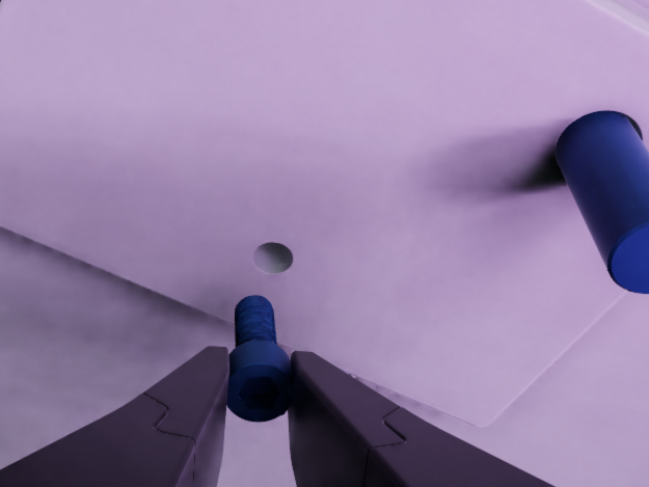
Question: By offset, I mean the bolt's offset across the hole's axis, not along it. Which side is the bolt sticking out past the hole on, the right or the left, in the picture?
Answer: left

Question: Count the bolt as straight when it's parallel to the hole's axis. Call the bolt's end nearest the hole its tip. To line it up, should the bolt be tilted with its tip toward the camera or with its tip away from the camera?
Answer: Tilt it 11.2° with its tip toward the camera.

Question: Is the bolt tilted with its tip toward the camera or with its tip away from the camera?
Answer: It's tilted 11.2° with its tip away from the camera.

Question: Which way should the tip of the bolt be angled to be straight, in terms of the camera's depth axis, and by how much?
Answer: Toward the camera, 11.2°

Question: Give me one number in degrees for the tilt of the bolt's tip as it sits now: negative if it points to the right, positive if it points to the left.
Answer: +4.8°
